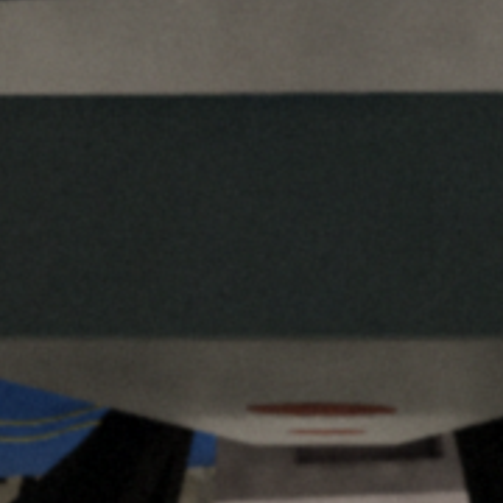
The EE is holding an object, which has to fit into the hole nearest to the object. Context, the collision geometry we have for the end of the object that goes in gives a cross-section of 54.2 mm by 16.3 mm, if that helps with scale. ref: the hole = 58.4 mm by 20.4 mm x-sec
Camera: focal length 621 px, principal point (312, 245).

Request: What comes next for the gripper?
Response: Swing the object's rear end 15.4 degrees away from the camera, pivoting on its leading end. Roll it 2.4 degrees counterclockwise, as seen from its rear end. Shift the object 16.5 mm right and 2.7 mm towards the camera. Then guide it straight in.
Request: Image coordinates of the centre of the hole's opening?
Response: (366, 435)
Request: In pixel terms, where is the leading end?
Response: (324, 423)
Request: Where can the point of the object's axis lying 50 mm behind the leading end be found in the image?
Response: (324, 413)
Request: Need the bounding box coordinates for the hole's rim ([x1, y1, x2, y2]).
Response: [292, 406, 444, 464]
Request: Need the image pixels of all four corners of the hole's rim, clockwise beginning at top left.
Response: (292, 413), (437, 406), (444, 458), (292, 464)
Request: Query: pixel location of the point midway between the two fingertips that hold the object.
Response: (322, 354)
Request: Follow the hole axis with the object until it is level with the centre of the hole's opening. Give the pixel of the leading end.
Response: (324, 426)
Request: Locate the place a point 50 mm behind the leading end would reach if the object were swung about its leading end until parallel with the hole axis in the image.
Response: (321, 371)
